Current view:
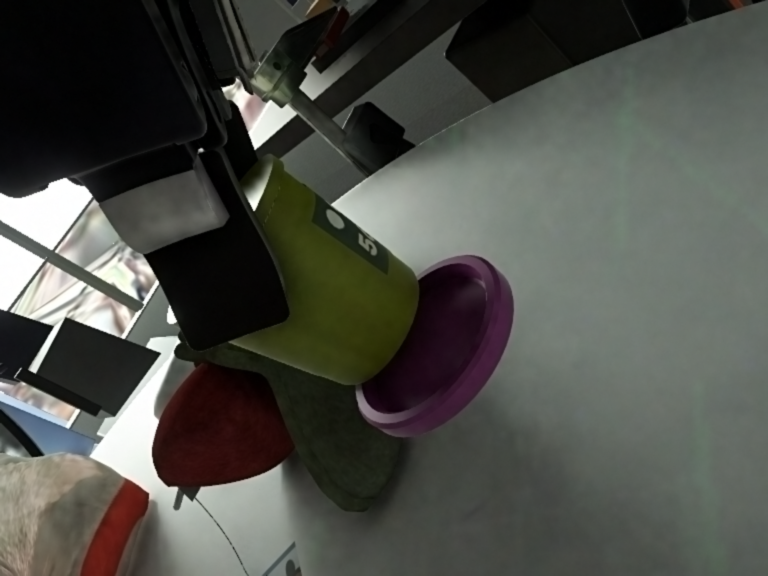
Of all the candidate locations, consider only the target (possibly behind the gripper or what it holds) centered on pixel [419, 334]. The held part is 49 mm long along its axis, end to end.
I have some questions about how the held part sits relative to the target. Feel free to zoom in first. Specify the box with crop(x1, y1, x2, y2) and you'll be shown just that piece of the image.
crop(260, 150, 580, 470)
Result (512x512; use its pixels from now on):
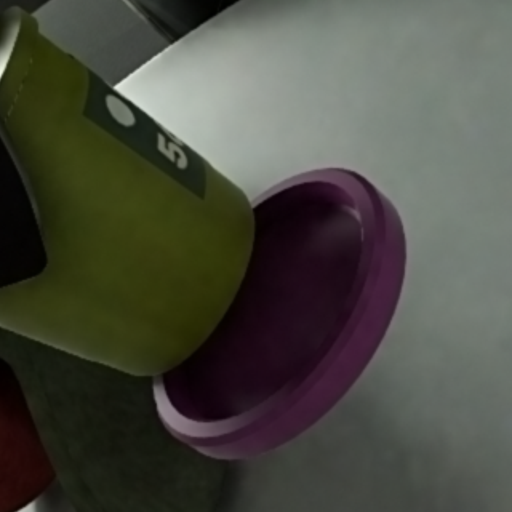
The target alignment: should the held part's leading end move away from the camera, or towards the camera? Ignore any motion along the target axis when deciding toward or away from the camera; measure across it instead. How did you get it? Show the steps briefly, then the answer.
Leading end at (186, 280), target at (255, 295)
Gap along the axis ≈ 2.4 mm
Pushed straight in, it lands at (196, 287)
Its miss has a component of 52.8 px away from the camera
Scale that way ≈ 2.95 px/mm
Offset = 52.8 / 2.95 = 17.9 mm
Final answer: Towards
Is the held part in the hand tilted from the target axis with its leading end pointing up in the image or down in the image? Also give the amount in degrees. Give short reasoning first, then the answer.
Leading end at (186, 280)
30 mm back along its center line: (41, 196)
If it were straight, that would be at (49, 184)
The difference has a component of 14.6 px down in the image
At about 6.25 px/mm, that's 14.6 / 6.25 = 2.3 mm
Its rear end leans asin(2.3 / 30) = 4° that way, so its leading end points up in the image
Final answer: Up, 4 deg
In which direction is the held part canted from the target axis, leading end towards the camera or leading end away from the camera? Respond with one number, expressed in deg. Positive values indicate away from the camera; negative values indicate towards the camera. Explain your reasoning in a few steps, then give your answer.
If it were straight, the held part would be seen about 63° from end-on
It's seen about 63° from end-on
Its rear end leans 63 - 63 = 0°
Final answer: 0
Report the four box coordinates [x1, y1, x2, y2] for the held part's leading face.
[122, 188, 258, 379]
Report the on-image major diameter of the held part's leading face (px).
214 px
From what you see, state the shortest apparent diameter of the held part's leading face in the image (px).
95 px
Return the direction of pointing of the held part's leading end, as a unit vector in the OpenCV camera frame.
[0.77, 0.48, 0.43]
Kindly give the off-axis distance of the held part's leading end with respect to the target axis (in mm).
18.5 mm
